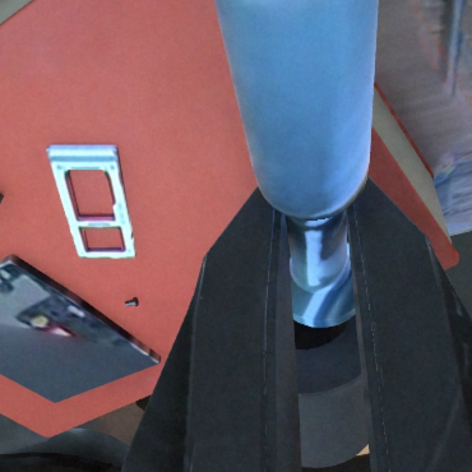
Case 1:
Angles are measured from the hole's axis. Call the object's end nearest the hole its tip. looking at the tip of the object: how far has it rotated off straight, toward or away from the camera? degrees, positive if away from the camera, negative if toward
+6°

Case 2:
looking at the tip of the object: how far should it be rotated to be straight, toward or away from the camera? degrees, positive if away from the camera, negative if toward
-6°

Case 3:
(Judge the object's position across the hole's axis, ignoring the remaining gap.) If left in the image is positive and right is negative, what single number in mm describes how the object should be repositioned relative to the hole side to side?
+4 mm

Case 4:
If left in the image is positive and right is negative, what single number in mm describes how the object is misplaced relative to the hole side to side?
-4 mm

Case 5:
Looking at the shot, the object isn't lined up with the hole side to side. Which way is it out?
Right

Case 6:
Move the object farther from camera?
No

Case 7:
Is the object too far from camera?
Yes
